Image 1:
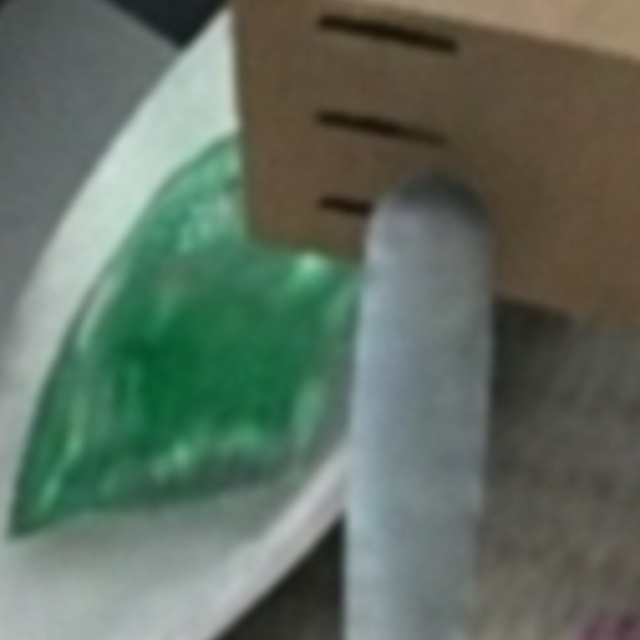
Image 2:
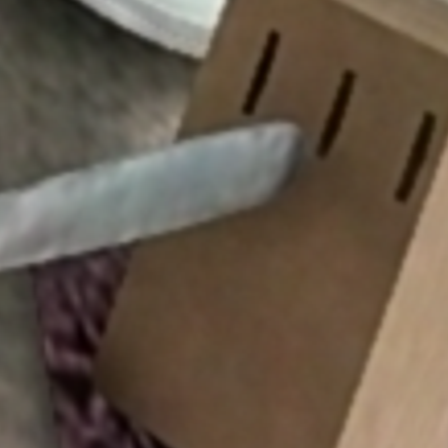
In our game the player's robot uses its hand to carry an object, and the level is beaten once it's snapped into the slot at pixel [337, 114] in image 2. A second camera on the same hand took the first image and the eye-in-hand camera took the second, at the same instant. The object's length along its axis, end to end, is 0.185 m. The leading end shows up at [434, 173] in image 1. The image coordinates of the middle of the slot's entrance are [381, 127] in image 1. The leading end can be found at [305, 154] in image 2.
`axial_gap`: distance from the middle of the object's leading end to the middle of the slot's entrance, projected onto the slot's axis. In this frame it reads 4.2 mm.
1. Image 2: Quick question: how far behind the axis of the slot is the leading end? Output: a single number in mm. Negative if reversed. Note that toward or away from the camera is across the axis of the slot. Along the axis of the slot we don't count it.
+3.3
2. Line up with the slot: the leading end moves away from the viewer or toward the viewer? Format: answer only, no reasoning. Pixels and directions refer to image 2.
toward
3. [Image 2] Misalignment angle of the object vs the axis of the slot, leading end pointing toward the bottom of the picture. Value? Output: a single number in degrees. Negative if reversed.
-7
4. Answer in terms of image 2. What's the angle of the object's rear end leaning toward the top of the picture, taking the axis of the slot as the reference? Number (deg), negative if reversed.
-7
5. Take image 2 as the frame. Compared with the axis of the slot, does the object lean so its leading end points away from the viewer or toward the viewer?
toward
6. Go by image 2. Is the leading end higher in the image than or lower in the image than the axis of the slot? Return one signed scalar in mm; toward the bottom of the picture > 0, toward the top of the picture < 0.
+5.6
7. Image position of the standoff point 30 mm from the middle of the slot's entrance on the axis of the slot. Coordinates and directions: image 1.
[307, 362]
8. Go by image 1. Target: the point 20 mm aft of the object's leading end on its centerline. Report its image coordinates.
[424, 342]
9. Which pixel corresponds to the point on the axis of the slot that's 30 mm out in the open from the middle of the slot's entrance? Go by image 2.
[223, 116]
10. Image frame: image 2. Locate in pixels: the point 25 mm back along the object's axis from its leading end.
[190, 183]
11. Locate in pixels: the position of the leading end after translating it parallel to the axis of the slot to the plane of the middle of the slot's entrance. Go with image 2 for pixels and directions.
[319, 153]
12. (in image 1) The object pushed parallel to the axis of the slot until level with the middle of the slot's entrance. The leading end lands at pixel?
[443, 143]
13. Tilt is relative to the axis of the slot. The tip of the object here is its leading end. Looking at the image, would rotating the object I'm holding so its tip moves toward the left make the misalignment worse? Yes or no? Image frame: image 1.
Yes
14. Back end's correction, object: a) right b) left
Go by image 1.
b
